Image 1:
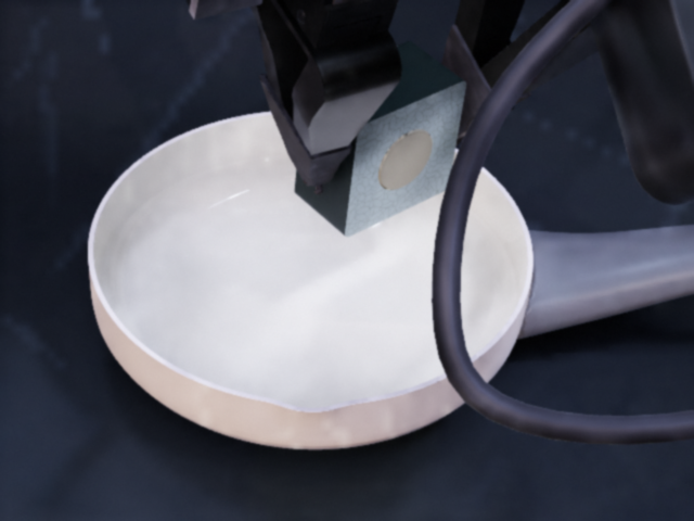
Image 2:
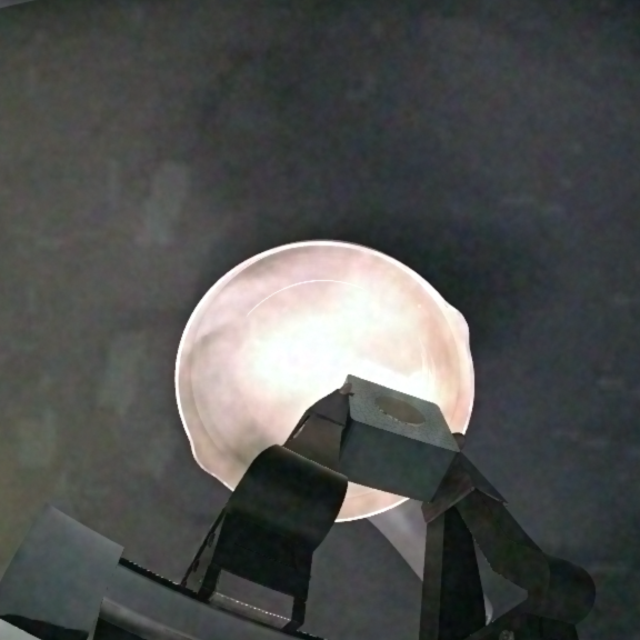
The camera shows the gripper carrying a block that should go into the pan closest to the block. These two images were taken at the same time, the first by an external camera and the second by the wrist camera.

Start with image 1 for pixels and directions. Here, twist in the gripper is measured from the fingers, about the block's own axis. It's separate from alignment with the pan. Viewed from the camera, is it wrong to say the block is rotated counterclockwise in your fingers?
No

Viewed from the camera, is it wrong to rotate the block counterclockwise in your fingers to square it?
Yes

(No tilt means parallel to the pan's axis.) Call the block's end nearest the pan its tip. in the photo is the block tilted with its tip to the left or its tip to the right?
left

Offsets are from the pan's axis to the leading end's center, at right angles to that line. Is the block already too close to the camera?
No

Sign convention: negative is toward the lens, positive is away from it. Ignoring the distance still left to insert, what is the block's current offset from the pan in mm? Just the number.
17.8

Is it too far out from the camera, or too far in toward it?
Too far out from the camera, 17.8 mm.

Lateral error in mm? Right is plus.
16.1 mm

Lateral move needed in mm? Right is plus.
-16.1 mm

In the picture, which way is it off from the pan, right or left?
right
